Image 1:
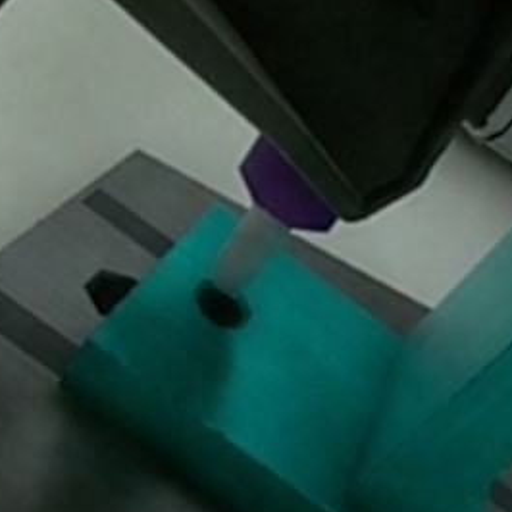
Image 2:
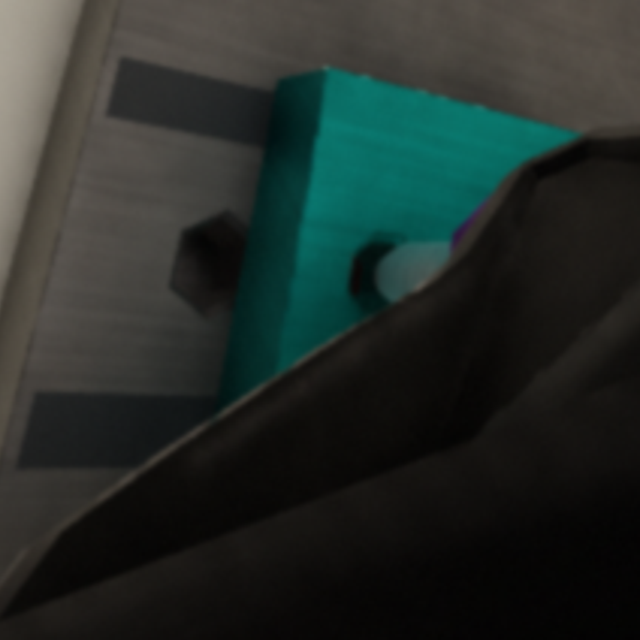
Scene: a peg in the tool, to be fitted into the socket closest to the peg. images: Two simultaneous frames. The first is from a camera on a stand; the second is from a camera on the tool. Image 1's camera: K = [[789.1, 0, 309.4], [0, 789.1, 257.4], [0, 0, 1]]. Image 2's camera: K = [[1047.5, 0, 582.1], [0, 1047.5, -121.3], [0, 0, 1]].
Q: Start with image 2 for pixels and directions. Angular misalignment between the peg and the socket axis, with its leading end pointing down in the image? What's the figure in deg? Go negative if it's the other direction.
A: 0
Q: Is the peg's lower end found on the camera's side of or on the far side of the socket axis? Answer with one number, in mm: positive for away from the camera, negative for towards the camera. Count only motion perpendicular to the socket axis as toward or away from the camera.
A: -1.8
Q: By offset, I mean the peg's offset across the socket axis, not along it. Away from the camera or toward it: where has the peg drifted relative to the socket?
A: Toward it
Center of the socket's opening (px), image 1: (223, 303)
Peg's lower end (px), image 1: (224, 284)
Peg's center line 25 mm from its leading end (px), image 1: (293, 187)
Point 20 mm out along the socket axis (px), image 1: (276, 230)
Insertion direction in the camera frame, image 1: [-0.52, 0.65, 0.55]
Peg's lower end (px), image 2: (389, 275)
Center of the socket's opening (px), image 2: (384, 276)
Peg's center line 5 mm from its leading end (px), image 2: (412, 275)
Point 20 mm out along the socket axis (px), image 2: (478, 276)
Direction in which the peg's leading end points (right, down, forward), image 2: [-0.70, 0.24, 0.67]
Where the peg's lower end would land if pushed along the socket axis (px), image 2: (373, 275)
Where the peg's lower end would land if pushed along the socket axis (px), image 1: (215, 297)
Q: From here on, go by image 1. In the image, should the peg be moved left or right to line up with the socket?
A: Right
